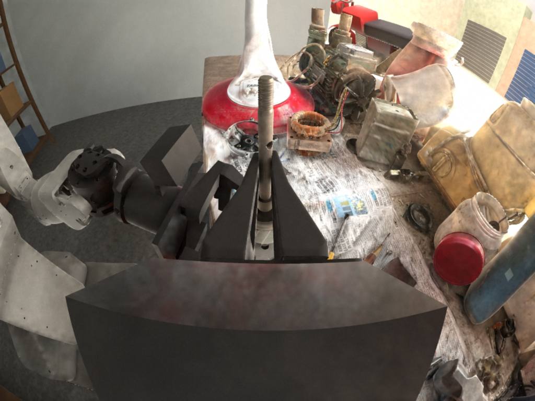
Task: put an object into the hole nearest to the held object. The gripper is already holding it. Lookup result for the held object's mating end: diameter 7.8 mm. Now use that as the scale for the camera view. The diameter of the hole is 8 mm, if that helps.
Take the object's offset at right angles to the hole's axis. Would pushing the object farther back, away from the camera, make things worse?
Yes

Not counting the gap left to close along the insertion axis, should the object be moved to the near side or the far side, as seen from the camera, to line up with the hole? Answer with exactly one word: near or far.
near

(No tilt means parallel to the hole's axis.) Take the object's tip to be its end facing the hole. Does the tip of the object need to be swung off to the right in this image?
No.

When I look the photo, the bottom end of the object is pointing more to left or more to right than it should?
right
